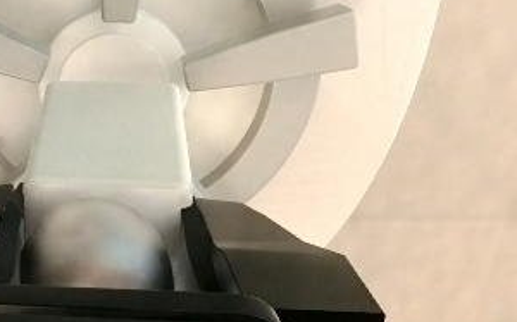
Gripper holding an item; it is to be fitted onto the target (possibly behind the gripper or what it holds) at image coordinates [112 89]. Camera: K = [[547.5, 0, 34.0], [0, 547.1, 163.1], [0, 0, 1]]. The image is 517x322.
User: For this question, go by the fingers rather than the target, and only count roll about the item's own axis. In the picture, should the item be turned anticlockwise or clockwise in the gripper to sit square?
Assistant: anticlockwise
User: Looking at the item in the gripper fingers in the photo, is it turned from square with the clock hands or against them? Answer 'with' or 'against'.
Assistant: with
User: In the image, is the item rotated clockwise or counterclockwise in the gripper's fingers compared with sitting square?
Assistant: clockwise
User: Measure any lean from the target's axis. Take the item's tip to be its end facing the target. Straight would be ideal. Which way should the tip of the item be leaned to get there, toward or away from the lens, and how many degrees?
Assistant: Toward the lens, 2°
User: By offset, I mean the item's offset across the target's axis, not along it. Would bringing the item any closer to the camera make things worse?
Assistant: No
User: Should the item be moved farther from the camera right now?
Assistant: No
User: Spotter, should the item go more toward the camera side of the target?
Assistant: Yes
